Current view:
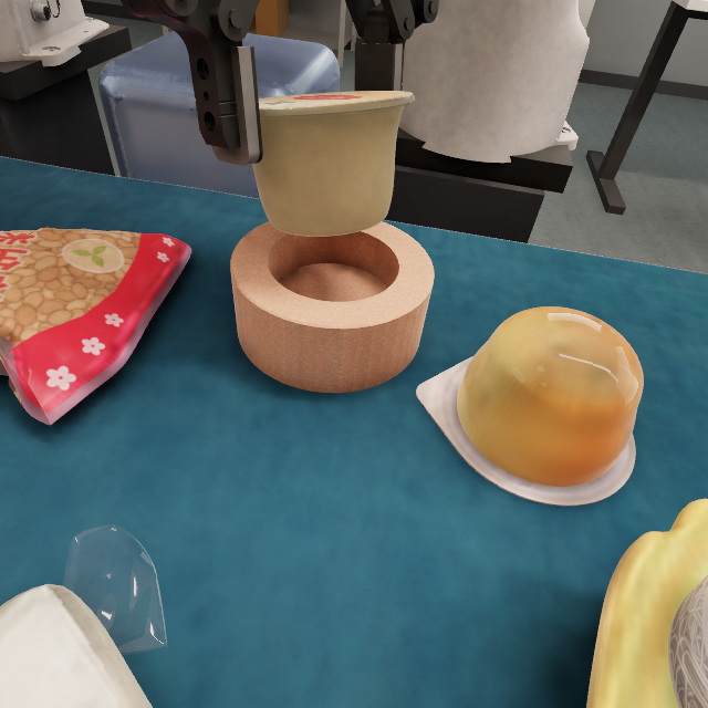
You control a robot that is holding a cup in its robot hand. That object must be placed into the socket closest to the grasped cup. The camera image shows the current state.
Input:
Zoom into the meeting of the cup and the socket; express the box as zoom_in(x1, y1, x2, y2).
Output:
zoom_in(180, 20, 520, 360)
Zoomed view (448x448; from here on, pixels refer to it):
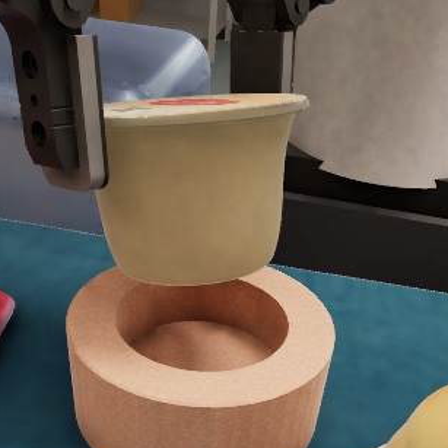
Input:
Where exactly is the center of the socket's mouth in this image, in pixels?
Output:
(202, 317)
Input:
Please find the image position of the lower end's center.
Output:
(196, 263)
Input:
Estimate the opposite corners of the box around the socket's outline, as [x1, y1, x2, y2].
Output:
[114, 272, 288, 371]
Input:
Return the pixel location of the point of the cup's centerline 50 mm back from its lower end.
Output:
(183, 103)
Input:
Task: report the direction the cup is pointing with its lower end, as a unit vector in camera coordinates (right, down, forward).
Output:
[0.05, 0.86, 0.51]
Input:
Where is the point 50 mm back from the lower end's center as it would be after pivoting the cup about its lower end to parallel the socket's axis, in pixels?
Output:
(203, 111)
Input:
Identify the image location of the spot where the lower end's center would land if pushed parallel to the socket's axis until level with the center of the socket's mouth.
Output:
(193, 309)
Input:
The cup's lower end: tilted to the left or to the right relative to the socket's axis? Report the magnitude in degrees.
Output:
right, 7.4 degrees
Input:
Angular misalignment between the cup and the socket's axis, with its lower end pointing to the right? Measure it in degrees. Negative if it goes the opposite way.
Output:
+7.4
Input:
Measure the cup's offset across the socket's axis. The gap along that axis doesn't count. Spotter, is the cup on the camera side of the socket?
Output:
No
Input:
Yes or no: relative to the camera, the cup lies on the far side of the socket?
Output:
Yes
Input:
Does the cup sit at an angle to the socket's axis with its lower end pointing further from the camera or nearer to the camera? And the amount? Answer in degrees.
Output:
nearer, 13.7 degrees
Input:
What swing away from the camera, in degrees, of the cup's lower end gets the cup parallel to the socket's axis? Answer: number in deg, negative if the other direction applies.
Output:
+13.7
